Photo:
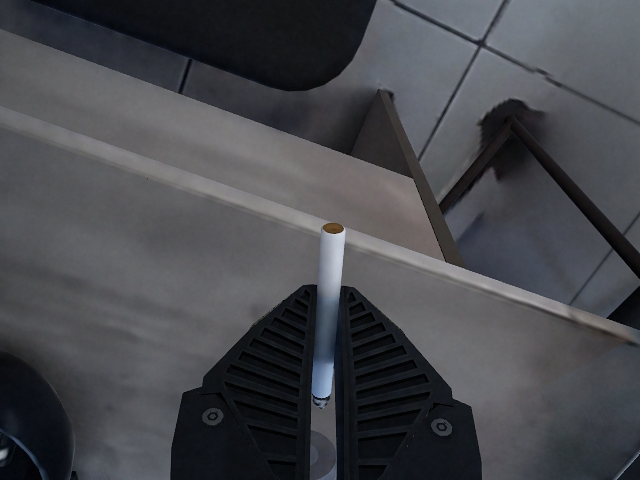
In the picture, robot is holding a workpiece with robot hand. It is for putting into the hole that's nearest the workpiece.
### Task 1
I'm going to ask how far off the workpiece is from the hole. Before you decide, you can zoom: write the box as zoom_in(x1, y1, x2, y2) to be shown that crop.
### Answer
zoom_in(200, 260, 420, 480)
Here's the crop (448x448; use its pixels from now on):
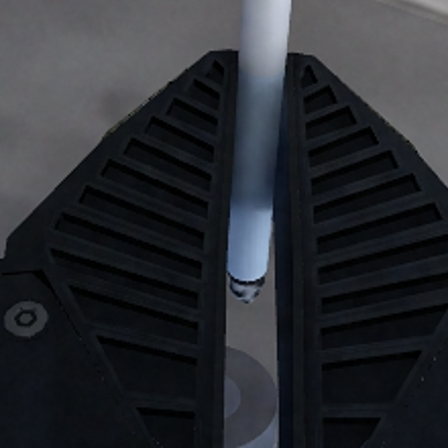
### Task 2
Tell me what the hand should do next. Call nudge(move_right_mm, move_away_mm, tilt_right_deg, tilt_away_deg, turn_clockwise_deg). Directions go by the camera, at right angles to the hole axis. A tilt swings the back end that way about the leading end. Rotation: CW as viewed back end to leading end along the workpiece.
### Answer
nudge(-4.0, -0.3, 1, 6, 0)
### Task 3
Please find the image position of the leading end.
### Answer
(244, 295)
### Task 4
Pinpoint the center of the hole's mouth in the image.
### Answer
(211, 394)
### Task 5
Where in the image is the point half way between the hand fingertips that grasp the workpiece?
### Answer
(256, 128)
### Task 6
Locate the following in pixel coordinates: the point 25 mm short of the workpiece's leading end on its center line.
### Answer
(252, 184)
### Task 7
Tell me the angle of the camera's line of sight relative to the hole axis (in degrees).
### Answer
42°
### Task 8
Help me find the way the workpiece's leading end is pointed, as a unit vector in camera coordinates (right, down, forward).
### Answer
[-0.05, 0.83, 0.55]
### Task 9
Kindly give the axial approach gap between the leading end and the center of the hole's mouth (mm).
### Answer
23.0 mm
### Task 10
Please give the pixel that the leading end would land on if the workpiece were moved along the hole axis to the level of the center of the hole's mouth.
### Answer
(234, 395)
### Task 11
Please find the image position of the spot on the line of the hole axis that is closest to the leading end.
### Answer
(220, 294)
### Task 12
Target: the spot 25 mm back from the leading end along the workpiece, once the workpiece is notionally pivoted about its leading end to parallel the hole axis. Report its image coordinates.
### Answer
(256, 172)
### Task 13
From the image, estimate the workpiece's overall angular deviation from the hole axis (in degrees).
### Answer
7°
